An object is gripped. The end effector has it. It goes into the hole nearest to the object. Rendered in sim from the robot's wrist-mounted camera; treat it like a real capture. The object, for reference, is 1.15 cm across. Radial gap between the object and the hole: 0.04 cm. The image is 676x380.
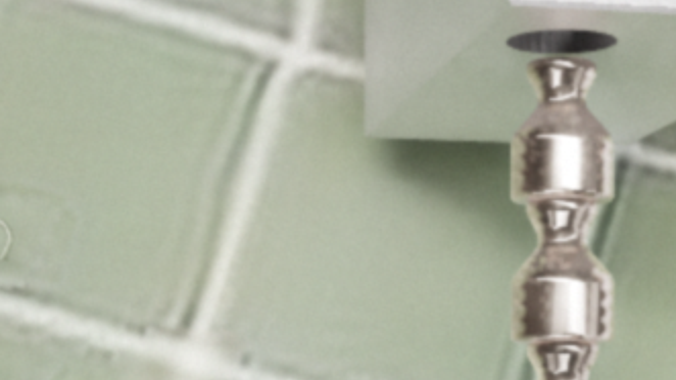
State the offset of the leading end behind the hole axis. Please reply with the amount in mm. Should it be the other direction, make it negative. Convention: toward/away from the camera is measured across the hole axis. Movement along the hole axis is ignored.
+4.6
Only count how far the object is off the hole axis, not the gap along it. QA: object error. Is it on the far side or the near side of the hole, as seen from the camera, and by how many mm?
Far side, 4.6 mm
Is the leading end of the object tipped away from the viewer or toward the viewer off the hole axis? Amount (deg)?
Away, 1 degree
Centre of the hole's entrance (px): (561, 41)
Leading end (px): (561, 63)
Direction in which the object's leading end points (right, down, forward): [0.00, -0.99, 0.13]
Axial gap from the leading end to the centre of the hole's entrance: 1.4 mm
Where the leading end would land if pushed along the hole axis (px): (561, 50)
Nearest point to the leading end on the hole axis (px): (561, 54)
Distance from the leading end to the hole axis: 4.6 mm
